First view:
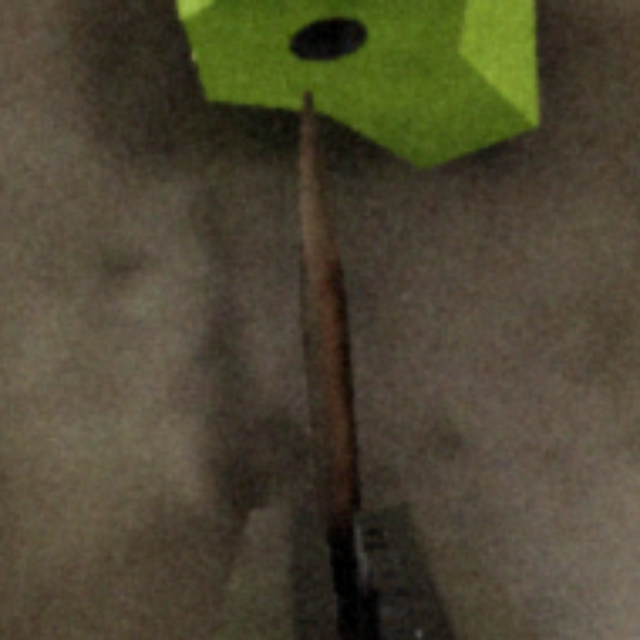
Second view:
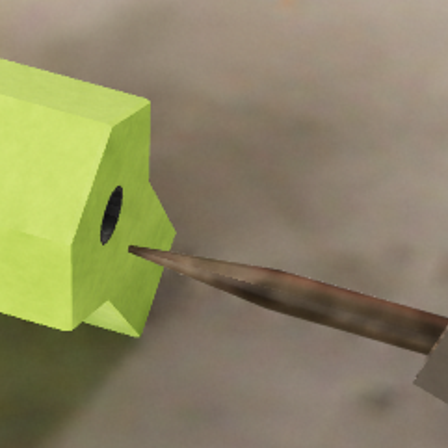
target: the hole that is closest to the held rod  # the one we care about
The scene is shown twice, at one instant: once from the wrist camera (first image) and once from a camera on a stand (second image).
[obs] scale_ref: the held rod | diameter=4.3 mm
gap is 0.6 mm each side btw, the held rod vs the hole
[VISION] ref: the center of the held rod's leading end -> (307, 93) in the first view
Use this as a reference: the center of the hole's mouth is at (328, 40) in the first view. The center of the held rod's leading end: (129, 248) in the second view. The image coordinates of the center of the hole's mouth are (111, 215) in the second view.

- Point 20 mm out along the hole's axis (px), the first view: (348, 300)
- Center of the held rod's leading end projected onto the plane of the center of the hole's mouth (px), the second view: (104, 241)
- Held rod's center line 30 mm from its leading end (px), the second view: (401, 326)
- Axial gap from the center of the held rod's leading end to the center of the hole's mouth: 2.8 mm
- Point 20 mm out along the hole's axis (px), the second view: (291, 266)
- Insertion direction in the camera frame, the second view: [-0.95, -0.26, 0.16]
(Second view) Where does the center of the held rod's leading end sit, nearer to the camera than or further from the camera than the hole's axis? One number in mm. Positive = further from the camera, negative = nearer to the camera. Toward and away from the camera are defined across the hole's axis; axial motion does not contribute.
0.0
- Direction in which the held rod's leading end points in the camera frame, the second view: [-0.95, -0.26, 0.17]
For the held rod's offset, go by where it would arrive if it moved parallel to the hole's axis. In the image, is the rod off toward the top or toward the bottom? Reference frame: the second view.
Bottom
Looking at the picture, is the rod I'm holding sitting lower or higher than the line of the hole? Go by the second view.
lower
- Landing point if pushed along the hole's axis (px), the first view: (304, 56)
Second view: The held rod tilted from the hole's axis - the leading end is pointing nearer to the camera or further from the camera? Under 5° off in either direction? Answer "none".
none
